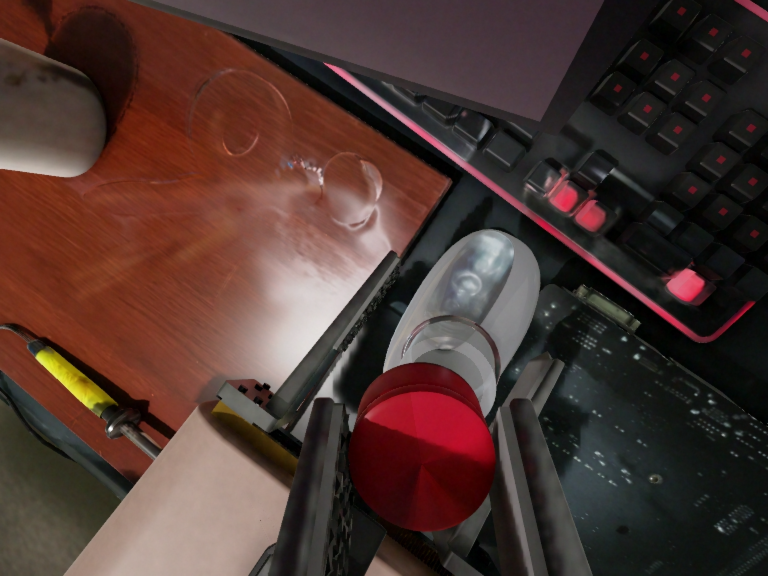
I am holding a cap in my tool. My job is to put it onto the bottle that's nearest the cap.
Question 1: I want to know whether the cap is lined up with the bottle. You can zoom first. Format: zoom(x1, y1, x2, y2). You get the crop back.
zoom(300, 320, 540, 560)
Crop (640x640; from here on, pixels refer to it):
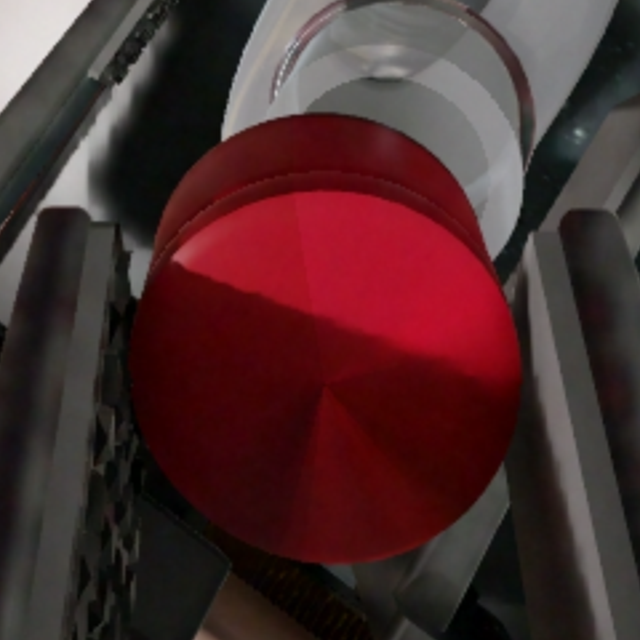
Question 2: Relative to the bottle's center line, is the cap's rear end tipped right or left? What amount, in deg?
right, 9°
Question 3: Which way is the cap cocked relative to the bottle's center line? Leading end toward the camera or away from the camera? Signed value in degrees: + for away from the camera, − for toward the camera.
3
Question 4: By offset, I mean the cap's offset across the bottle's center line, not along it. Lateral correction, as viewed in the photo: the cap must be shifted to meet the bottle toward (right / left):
Right
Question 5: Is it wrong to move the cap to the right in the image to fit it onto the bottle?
No
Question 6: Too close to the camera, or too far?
Too far.
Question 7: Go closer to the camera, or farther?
Closer.
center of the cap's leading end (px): [320, 275]
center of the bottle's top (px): [385, 174]
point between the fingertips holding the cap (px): [320, 304]
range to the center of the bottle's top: 10.4 cm
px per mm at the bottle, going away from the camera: 10.1
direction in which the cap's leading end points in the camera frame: [0.07, -0.12, 0.99]
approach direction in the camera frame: [0.23, -0.13, 0.96]
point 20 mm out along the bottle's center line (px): [362, 271]
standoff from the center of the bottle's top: 6 mm
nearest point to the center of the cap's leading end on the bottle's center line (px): [379, 199]
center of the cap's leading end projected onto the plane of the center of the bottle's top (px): [329, 246]
